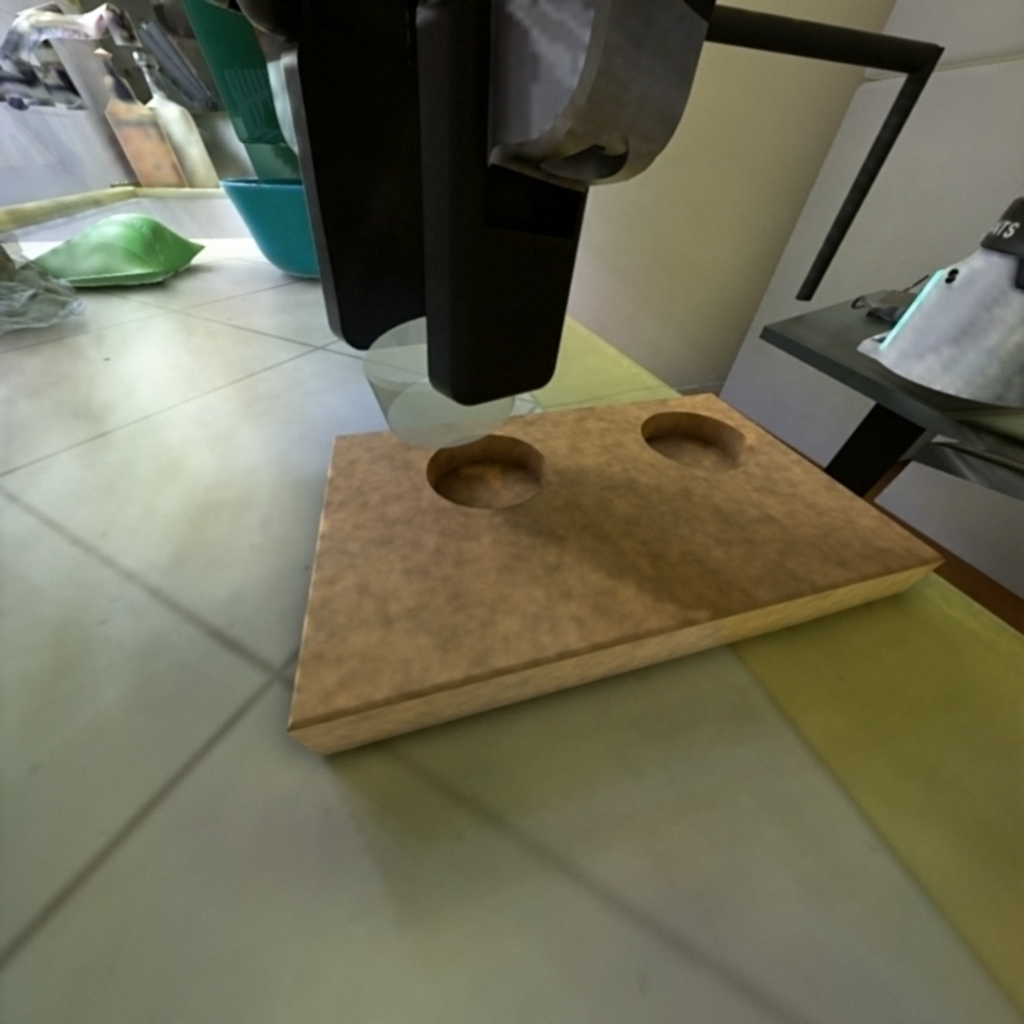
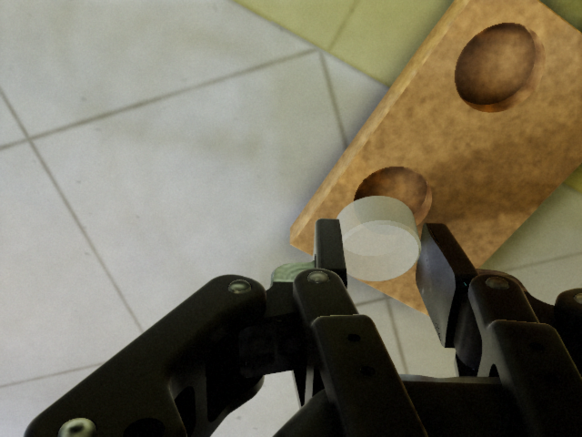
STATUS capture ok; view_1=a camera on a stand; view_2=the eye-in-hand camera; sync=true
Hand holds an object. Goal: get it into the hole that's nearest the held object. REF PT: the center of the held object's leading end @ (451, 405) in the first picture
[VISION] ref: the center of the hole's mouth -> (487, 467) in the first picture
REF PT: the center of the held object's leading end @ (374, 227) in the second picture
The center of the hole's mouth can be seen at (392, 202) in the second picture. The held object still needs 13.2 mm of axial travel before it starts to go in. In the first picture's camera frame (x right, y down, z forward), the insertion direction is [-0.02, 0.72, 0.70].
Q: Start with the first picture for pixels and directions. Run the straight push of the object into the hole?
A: Not yet. Tilt the object's back end 8° right and 6° away from the camera, pivoting on its leading end. Shift the object 7.1 mm right and 4.6 mm towards the camera. Then guide it straight in.
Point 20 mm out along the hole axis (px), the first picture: (485, 382)
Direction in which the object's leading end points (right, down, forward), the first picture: [0.10, 0.62, 0.78]
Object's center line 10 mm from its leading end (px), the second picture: (377, 247)
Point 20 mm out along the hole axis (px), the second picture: (402, 231)
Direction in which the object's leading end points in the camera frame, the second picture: [0.01, -0.65, 0.76]
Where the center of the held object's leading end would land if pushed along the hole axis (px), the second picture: (369, 208)
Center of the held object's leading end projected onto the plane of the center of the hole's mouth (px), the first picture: (456, 456)

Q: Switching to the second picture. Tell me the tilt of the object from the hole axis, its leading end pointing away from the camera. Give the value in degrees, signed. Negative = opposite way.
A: -10

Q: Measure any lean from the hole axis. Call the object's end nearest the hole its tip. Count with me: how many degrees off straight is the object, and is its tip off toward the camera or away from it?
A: 10 degrees, toward the camera.
